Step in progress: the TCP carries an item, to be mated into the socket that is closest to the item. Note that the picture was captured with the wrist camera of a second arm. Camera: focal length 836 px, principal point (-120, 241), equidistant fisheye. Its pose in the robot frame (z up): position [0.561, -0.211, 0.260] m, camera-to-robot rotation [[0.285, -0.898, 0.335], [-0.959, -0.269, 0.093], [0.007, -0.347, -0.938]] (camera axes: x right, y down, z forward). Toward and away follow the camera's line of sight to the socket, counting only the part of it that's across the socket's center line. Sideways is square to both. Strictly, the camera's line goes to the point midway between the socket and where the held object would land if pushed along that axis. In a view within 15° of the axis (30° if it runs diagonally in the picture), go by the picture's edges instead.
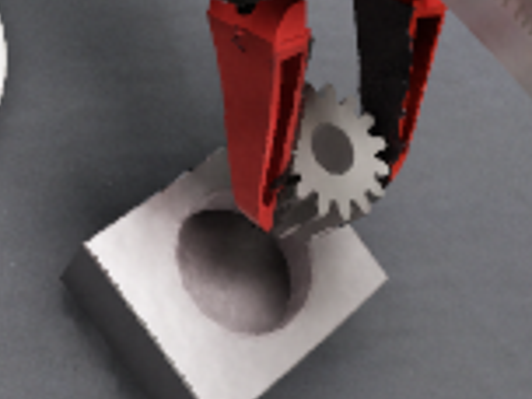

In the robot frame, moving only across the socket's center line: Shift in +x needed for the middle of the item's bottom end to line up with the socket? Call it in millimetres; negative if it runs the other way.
-27
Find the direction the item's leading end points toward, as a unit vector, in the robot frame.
[0.08, 0.09, -0.99]
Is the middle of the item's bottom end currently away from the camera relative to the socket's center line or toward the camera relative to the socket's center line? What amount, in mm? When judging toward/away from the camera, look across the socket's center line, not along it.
away, 27 mm
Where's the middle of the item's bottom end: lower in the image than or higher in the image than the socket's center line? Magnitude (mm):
higher, 10 mm
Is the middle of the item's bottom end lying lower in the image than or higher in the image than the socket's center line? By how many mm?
higher, 10 mm
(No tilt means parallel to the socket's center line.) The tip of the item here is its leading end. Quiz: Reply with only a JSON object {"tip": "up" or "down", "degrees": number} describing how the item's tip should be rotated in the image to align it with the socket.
{"tip": "down", "degrees": 7.0}
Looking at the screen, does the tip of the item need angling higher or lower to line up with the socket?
Lower
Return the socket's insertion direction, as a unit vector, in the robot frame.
[0.00, 0.00, -1.00]
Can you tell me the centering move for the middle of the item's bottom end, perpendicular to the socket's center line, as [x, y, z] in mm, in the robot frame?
[-27.5, 7.8, 0.0]
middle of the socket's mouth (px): (246, 260)
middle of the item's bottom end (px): (290, 176)
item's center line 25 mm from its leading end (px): (332, 149)
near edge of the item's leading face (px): (248, 213)
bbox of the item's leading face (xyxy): [231, 114, 343, 242]
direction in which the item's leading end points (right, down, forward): [-0.07, 0.25, 0.97]
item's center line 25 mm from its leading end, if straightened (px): (326, 140)
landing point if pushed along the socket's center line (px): (276, 189)
